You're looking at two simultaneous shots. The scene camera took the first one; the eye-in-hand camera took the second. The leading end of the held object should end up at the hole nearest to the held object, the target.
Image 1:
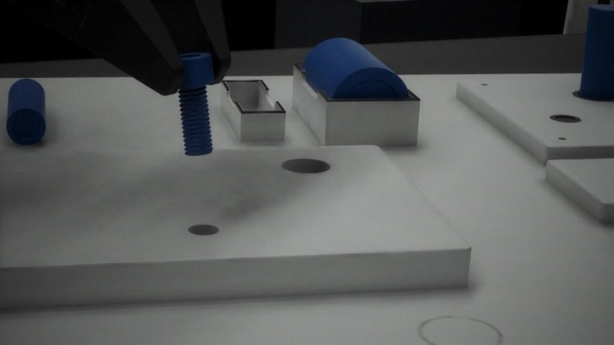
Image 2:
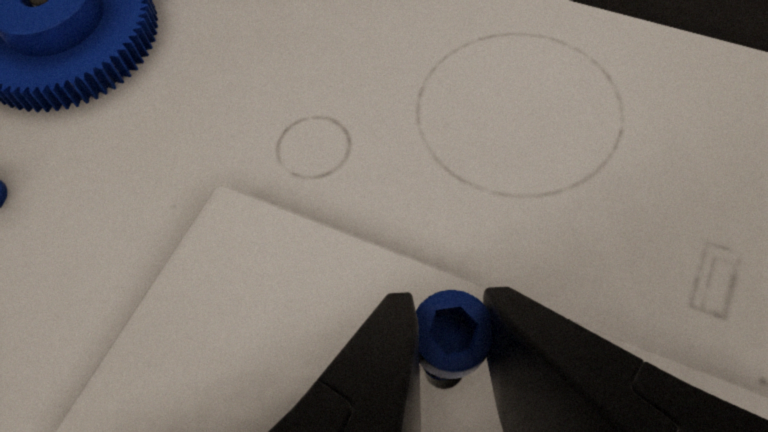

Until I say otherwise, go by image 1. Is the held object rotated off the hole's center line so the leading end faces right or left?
Right
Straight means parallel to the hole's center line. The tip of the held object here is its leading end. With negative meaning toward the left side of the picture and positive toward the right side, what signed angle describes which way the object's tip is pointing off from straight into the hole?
+7.0°
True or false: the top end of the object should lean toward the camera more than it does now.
True
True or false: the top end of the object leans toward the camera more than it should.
False
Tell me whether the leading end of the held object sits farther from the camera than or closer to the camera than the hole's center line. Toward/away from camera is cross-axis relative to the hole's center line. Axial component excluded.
Farther
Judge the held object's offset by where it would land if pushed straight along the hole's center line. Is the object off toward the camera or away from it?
away
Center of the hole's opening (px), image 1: [203, 229]
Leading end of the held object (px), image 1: [199, 153]
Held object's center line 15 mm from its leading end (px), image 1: [193, 102]
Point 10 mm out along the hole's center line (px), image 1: [204, 197]
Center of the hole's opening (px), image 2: [443, 368]
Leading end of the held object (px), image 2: [441, 358]
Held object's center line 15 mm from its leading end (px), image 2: [447, 344]
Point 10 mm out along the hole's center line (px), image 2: [443, 355]
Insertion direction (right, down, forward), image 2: [0.08, 0.48, 0.87]
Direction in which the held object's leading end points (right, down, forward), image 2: [0.02, 0.36, 0.93]
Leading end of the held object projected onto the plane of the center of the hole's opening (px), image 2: [441, 387]
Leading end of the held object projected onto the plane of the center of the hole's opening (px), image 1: [197, 224]
